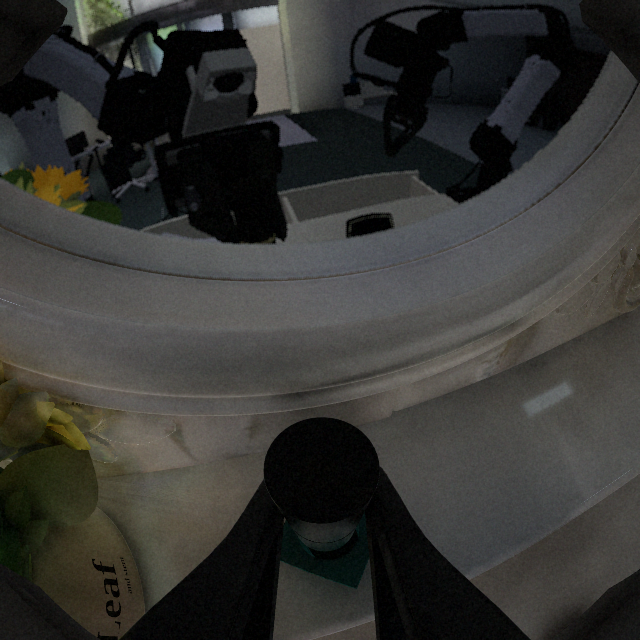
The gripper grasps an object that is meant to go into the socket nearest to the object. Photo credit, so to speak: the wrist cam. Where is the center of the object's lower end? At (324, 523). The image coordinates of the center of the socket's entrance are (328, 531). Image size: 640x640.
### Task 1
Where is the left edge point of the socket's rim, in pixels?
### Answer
(297, 531)

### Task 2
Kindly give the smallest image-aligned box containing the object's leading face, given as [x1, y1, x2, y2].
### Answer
[295, 496, 354, 551]

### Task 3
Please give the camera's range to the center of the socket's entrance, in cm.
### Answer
14.2 cm

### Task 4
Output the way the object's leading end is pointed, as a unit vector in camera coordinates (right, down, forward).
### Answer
[0.02, 0.71, 0.70]

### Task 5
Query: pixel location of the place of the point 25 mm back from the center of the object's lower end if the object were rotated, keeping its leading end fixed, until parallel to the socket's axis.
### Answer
(319, 512)

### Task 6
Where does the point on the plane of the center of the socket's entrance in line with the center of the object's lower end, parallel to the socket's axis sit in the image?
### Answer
(325, 523)

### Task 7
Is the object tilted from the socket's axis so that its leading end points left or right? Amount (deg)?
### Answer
4 degrees left

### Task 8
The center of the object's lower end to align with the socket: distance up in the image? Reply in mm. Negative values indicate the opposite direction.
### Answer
-3

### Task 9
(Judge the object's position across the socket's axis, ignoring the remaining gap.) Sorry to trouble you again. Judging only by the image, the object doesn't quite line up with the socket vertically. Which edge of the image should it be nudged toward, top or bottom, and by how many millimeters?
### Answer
Bottom, 3 mm
